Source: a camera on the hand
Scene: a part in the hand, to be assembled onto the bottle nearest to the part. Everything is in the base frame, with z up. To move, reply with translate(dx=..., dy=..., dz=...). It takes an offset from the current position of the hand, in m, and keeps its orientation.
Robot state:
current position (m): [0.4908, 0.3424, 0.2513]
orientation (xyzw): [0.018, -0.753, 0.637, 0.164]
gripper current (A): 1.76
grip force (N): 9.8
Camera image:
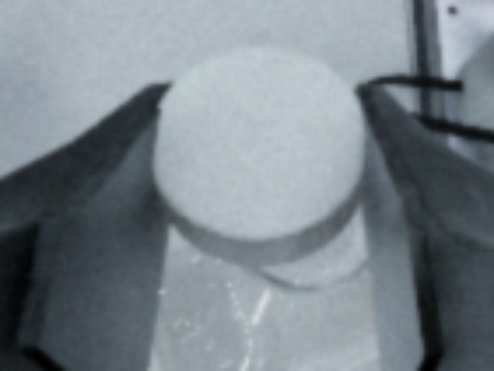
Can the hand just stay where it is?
translate(dx=0.0000, dy=0.0000, dz=0.0000)
